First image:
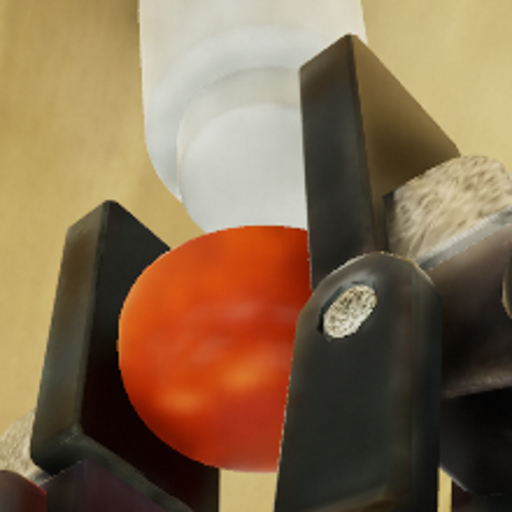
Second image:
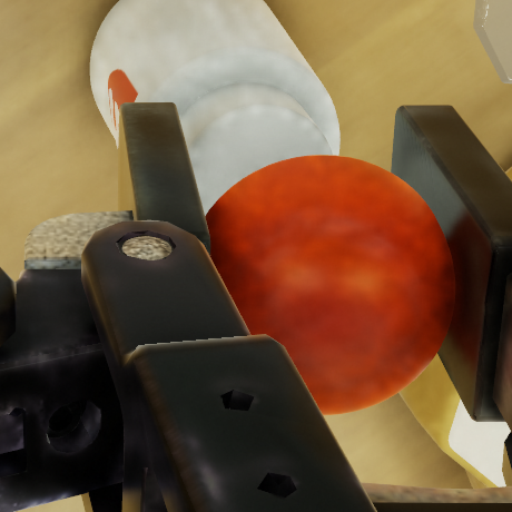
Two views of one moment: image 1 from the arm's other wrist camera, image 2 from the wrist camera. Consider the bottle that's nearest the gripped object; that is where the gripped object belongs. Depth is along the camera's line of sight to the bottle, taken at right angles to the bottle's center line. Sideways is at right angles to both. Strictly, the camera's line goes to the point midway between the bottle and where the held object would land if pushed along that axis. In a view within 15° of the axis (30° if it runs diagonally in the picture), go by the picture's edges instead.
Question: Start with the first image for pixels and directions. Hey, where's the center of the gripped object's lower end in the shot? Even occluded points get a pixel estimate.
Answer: [262, 329]
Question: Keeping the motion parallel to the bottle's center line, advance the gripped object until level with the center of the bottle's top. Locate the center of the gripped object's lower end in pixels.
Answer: [249, 177]
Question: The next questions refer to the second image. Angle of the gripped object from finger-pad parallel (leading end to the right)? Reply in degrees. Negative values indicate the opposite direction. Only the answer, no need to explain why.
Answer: -0.3
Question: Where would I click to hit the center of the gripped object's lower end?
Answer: [314, 270]
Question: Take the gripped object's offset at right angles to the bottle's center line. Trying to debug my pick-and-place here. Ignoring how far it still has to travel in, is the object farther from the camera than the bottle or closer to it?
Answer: Closer
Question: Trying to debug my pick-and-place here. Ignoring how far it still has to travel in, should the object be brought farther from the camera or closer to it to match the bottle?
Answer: Farther
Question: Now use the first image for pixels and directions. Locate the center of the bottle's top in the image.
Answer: [266, 183]
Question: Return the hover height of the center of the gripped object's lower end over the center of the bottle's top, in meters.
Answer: 0.0290
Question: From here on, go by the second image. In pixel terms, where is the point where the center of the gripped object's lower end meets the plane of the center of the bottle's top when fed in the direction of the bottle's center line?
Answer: [252, 169]
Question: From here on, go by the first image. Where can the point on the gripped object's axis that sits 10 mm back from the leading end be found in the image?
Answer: [263, 402]
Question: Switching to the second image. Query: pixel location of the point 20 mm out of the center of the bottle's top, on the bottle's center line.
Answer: [299, 249]
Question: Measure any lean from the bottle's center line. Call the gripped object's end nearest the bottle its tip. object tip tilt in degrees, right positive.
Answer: 5.9
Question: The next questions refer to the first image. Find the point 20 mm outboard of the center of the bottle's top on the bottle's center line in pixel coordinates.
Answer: [275, 282]
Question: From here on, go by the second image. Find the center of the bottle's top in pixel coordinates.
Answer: [258, 182]
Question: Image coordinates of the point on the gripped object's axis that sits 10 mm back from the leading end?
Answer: [333, 319]
